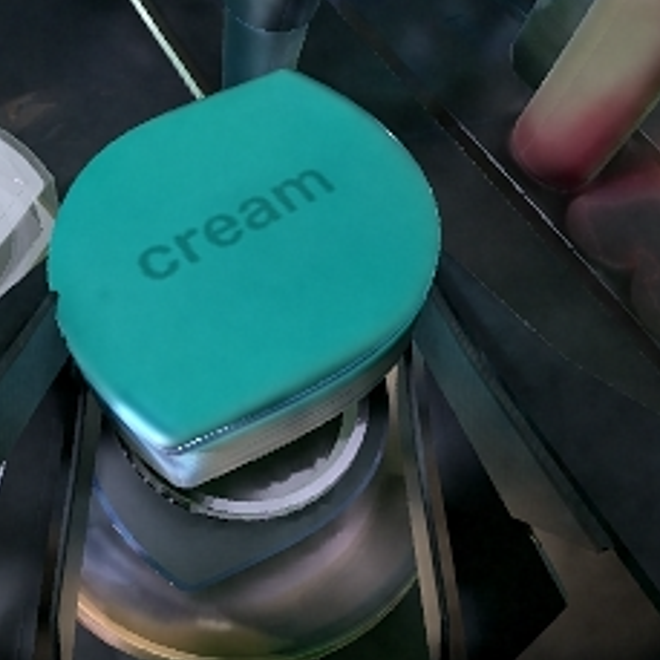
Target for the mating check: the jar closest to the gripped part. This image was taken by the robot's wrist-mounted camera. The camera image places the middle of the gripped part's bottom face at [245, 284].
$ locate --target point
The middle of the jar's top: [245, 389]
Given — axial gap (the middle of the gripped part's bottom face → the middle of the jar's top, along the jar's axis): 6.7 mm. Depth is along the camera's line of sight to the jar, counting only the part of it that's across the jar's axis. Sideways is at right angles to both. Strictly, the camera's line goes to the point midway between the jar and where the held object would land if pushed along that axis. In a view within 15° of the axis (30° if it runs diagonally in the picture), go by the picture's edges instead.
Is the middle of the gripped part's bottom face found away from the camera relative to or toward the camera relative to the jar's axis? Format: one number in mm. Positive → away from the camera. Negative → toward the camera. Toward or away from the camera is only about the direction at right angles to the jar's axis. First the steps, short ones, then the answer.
Leading end at [245, 284], jar at [245, 389]
Gap along the axis ≈ 6.7 mm
Pushed straight on, it lands at [238, 302]
Its miss has a component of 77.4 px away from the camera
Scale that way ≈ 6.4 px/mm
Offset = 77.4 / 6.4 = 12.1 mm
Answer: 12.1
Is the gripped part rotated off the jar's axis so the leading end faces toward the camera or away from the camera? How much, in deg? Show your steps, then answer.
Leading end at [245, 284]
10 mm back along its center line: [243, 244]
If it were straight, that would be at [257, 254]
The difference has a component of 3.8 px away from the camera
At about 6.83 px/mm, that's 3.8 / 6.83 = 0.6 mm
Its upper end leans asin(0.6 / 10) = 3° that way, so its leading end points toward the camera
Answer: toward, 3°
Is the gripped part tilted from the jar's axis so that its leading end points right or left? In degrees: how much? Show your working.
Leading end at [245, 284]
10 mm back along its center line: [243, 244]
If it were straight, that would be at [257, 254]
The difference has a component of 17.4 px left
At about 7.83 px/mm, that's 17.4 / 7.83 = 2.2 mm
Its upper end leans asin(2.2 / 10) = 13° that way, so its leading end points right
Answer: right, 13°
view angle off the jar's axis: 18°
